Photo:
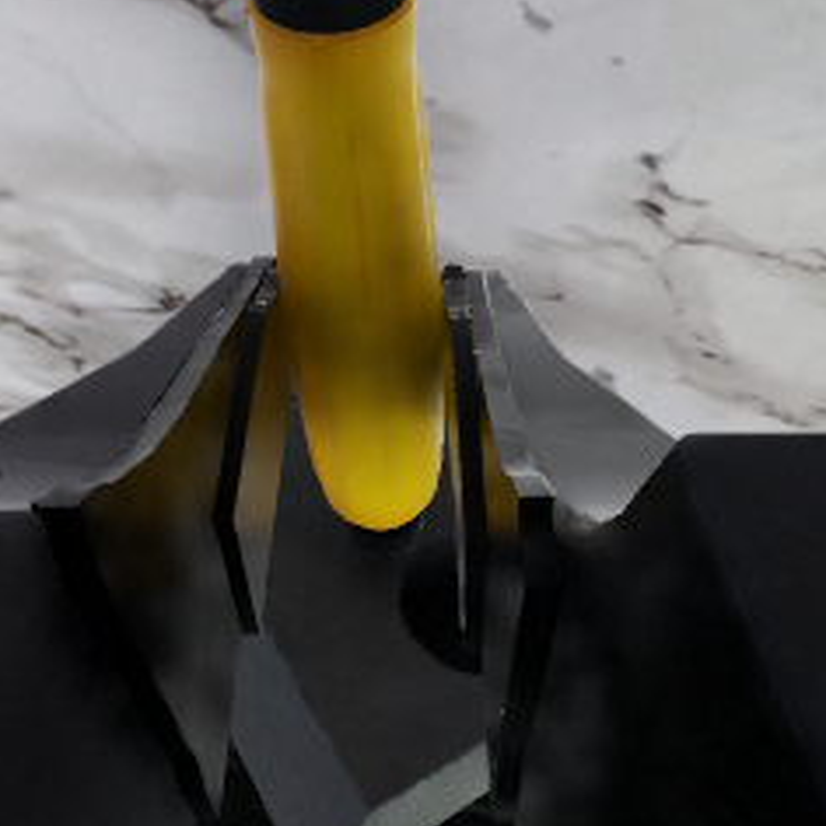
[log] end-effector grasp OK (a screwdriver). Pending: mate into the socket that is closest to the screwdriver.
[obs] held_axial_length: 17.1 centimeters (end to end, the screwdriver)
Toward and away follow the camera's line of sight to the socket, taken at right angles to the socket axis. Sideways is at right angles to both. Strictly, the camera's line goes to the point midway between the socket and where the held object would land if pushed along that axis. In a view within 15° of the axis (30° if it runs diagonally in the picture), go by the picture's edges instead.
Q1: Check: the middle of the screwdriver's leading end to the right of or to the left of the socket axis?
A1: Left
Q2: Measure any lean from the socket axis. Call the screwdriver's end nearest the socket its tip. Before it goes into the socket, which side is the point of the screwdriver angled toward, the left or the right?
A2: It's angled toward the right.
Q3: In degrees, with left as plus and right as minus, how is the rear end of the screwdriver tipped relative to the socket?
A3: +14°
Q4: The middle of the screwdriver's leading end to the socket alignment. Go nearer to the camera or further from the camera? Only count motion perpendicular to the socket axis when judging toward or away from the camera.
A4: Nearer
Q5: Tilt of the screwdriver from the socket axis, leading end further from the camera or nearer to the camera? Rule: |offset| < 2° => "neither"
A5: Further
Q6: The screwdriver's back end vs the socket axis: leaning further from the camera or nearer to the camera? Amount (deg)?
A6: 9° nearer
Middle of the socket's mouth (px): x=470, y=601
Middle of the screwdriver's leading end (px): x=386, y=532
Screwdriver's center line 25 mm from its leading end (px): x=377, y=445
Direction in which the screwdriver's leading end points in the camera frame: [0.02, 0.71, 0.70]
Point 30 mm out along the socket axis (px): x=529, y=498
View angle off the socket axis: 33°
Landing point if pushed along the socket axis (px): x=382, y=543
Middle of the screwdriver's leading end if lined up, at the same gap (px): x=476, y=591
